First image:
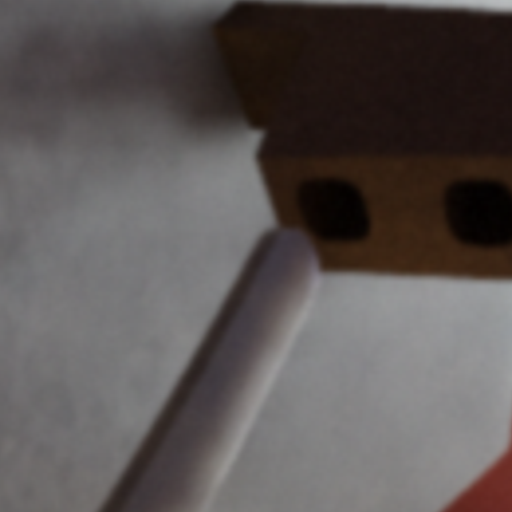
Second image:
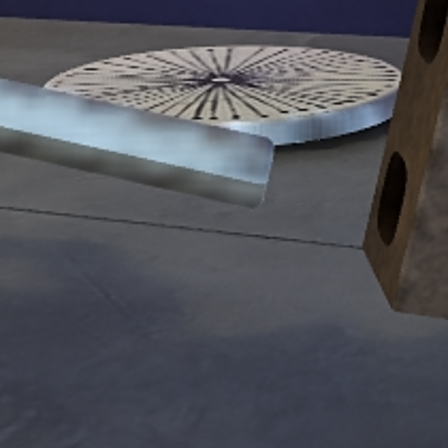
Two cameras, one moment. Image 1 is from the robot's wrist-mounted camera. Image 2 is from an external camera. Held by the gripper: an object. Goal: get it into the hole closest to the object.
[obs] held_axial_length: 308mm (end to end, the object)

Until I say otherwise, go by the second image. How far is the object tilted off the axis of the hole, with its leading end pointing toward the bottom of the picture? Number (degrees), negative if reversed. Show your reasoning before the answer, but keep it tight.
Leading end at (269, 175)
20 mm back along its center line: (120, 146)
If it were straight, that would be at (119, 151)
The difference has a component of 5.3 px toward the top of the picture
At about 7.73 px/mm, that's 5.3 / 7.73 = 0.7 mm
Its rear end leans asin(0.7 / 20) = 2° that way, so its leading end points toward the bottom of the picture
Answer: 2
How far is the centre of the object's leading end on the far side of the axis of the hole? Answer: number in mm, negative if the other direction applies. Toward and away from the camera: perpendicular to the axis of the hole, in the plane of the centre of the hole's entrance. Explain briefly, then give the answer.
The second image: leading end at (269, 175), hole at (391, 198)
The first image: leading end at (291, 256), hole at (333, 210)
Let g be the gap along the axis, d the offset away from the second image's camera, and s the offset downward in the second image
s ≈ -0.5 mm
In the second image it looks 16.5 mm out along the axis: 0.97 g + 0.23 d = 16.5
In the first image it looks -3.3 mm across the axis (right is positive): -0.69 d - 0.72 s = -3.3
Solving: g = 15.8 mm, d = 5.3 mm
Answer: 5.3
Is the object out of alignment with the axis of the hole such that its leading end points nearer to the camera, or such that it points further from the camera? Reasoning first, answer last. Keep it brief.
If it were straight, the object would be seen about 82° from end-on
It's seen about 89° from end-on
Its rear end leans 89 - 82 = 7° further from the camera, so its leading end points nearer to the camera
Answer: Nearer
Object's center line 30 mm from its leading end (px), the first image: (211, 399)
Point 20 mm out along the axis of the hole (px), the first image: (296, 305)
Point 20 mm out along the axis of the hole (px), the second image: (241, 174)
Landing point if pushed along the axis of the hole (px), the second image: (383, 193)
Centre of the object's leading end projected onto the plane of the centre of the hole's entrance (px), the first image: (320, 183)
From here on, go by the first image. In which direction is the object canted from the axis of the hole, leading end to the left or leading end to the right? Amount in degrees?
Right, 4°
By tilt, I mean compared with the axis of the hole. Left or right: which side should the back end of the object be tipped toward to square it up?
Right
